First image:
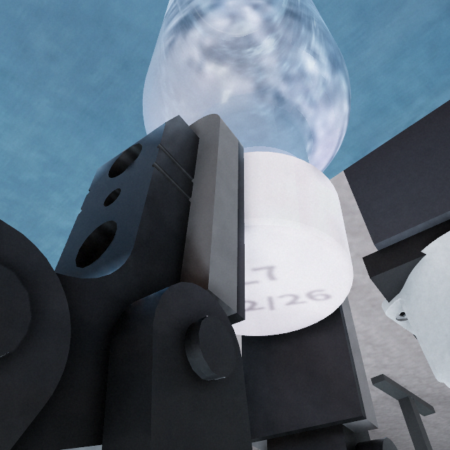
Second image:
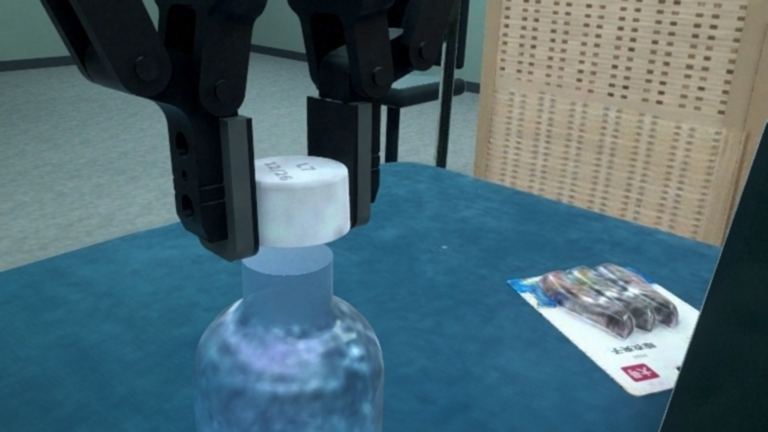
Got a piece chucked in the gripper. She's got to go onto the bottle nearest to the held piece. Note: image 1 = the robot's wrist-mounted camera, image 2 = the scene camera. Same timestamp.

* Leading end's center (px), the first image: (256, 218)
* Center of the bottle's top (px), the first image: (254, 198)
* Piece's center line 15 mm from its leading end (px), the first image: (259, 279)
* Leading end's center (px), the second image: (293, 227)
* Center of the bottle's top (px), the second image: (287, 255)
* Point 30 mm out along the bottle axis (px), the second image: (286, 154)
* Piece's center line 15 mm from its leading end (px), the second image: (291, 176)
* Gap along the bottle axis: 8.2 mm
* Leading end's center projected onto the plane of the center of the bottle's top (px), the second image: (293, 254)
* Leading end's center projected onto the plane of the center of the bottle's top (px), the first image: (253, 192)
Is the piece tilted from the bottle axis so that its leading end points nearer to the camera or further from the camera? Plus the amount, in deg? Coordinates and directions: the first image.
Nearer, 1°
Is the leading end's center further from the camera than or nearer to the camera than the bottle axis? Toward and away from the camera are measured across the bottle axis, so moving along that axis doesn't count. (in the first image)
Nearer
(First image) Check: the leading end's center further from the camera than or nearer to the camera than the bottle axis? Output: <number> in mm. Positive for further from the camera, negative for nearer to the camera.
-1.8
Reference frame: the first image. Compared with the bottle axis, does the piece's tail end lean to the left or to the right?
Left
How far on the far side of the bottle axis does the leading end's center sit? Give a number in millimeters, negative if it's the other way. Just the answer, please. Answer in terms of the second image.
0.3
